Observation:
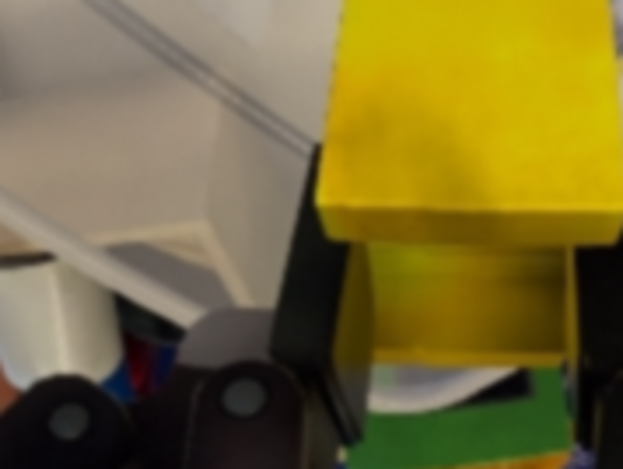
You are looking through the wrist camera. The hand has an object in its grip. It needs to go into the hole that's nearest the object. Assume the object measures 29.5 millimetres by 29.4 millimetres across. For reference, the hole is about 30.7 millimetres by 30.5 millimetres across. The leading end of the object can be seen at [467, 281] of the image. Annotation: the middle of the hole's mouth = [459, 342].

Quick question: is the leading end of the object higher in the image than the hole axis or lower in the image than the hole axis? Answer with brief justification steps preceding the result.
Leading end at [467, 281], hole at [459, 342]
Gap along the axis ≈ 75.4 mm
Pushed straight in, it lands at [462, 325]
Its miss has a component of 17.1 px toward the top of the picture
Scale that way ≈ 3.91 px/mm
Offset = 17.1 / 3.91 = 4.4 mm
Answer: Higher
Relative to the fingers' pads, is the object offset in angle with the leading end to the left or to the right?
Left
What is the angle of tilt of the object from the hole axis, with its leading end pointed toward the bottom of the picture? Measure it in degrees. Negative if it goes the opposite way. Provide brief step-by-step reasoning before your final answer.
Leading end at [467, 281]
50 mm back along its center line: [474, 121]
If it were straight, that would be at [476, 209]
The difference has a component of 90.7 px toward the top of the picture
At about 8.95 px/mm, that's 90.7 / 8.95 = 10.1 mm
Its rear end leans asin(10.1 / 50) = 12° that way, so its leading end points toward the bottom of the picture
Answer: 12
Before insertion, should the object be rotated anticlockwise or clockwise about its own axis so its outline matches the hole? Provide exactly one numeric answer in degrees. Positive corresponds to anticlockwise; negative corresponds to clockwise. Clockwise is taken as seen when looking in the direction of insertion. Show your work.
Across its leading end, its midline runs from [376, 277] to [559, 281]
Matched to the hole, that would run from [376, 290] to [558, 268]
So it's rolled about 9° clockwise
Answer: 9
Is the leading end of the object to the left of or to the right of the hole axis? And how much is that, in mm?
Right, 0.6 mm
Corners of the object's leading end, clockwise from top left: [383, 197], [557, 200], [561, 368], [368, 364]
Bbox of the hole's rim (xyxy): [391, 275, 530, 409]
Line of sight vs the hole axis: 4°
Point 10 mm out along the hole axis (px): [460, 339]
